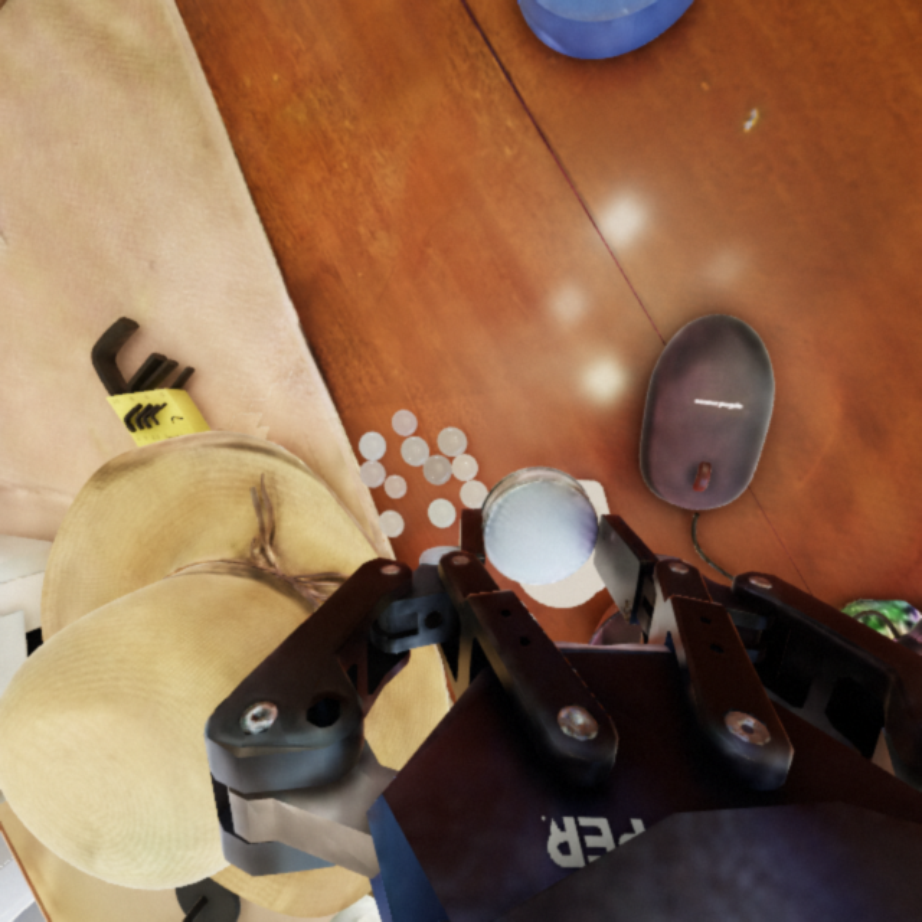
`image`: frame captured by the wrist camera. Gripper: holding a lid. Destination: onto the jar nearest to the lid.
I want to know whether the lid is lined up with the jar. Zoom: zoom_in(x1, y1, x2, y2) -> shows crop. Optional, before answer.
zoom_in(350, 340, 710, 700)
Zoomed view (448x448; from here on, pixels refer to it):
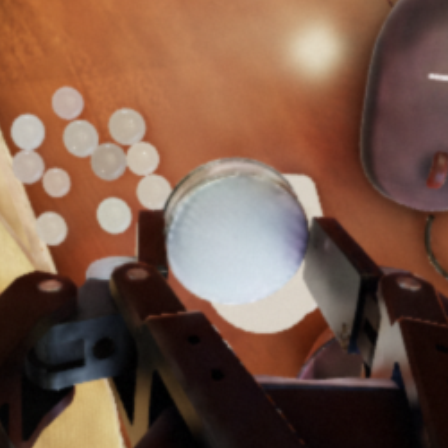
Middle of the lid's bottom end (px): (230, 225)
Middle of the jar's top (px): (259, 278)
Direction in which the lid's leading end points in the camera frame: [-0.02, -0.31, 0.95]
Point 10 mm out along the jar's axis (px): (257, 288)
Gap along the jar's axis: 13.6 mm
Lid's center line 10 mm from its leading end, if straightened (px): (227, 233)
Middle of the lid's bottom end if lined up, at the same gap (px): (257, 292)
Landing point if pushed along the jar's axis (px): (234, 215)
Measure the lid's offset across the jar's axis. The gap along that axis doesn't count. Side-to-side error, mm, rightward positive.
-12.7 mm
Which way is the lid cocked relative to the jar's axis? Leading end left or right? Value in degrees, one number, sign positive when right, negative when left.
-18
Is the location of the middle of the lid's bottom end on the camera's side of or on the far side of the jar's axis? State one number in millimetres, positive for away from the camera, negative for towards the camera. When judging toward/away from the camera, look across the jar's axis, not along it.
-18.6
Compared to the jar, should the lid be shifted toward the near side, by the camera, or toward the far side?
Toward the far side, 18.6 mm.
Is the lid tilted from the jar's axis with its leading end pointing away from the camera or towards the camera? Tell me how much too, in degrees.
Towards, 8°
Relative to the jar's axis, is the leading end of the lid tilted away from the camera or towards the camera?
Towards
